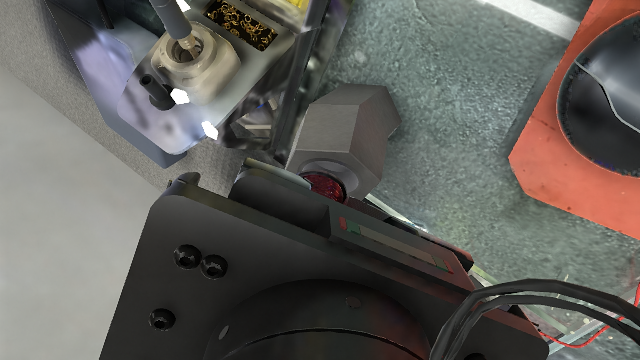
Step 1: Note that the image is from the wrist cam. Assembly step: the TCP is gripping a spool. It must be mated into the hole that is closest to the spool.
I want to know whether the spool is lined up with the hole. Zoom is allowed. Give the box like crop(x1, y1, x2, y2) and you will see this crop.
crop(250, 110, 390, 250)
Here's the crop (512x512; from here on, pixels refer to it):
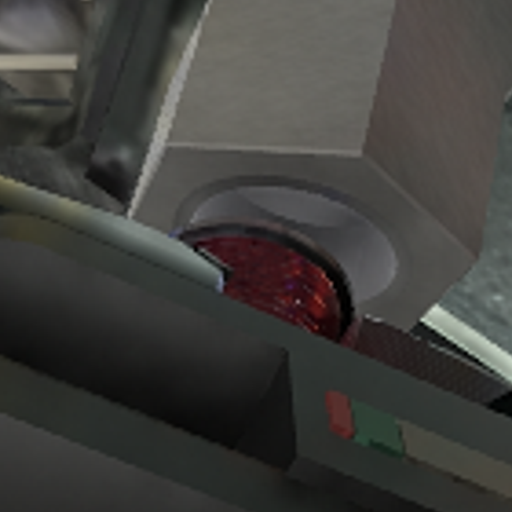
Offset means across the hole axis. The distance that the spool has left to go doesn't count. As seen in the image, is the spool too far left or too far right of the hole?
Too far left
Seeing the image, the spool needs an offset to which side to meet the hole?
The right
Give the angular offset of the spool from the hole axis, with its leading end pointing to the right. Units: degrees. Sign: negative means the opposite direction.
-1
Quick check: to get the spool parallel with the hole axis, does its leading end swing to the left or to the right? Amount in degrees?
Right, 1 degree
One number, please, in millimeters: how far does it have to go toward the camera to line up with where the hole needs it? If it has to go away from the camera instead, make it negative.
-6.5 mm
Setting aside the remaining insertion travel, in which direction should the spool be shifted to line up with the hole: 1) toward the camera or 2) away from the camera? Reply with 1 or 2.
2
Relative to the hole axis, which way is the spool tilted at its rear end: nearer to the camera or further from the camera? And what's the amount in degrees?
Nearer, 13 degrees
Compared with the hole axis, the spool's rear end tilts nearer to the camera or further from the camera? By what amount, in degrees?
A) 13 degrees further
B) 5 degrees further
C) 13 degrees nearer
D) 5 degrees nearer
C
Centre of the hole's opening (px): (292,250)
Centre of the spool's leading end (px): (248,296)
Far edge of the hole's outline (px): (278,300)
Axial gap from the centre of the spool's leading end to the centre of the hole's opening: 13.4 mm
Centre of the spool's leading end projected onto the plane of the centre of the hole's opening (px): (268,219)
